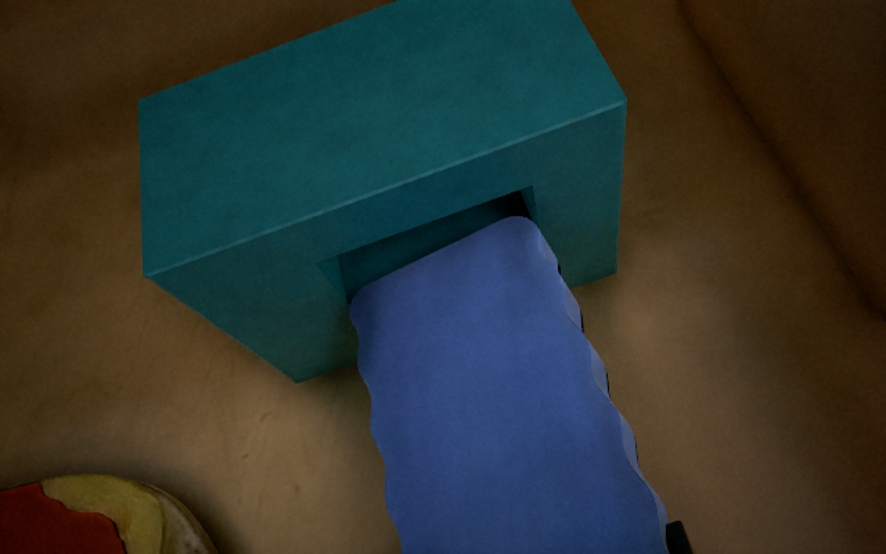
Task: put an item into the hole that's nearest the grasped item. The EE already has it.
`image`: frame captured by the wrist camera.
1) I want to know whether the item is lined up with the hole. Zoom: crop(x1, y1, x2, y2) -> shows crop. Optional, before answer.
crop(110, 34, 630, 554)
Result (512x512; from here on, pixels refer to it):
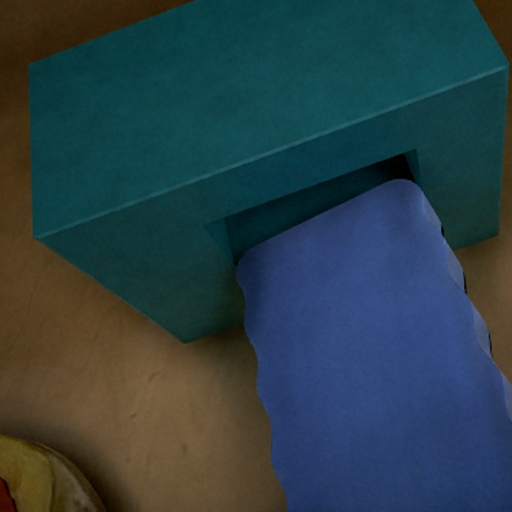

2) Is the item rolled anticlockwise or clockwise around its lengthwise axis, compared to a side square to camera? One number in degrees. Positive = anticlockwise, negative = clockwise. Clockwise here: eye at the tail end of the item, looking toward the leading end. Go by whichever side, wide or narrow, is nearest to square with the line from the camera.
15

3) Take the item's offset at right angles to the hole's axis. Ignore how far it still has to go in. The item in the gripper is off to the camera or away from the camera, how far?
Away from the camera, 8 mm.

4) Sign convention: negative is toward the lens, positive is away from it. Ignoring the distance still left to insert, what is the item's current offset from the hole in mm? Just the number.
8
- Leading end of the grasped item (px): (333, 230)
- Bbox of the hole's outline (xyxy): [200, 148, 424, 266]
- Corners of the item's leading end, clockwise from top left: (240, 249), (397, 173), (422, 212), (280, 278)
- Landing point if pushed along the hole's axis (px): (332, 225)
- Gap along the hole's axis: 2 mm
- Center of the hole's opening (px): (318, 212)

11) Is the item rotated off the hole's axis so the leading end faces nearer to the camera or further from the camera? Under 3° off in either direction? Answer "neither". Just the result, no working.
neither

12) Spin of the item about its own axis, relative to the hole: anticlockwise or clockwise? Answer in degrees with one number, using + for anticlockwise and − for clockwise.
11
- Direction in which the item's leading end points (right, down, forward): [-0.25, -0.82, 0.51]
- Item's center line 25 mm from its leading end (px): (359, 313)
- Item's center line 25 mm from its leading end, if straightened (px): (360, 314)
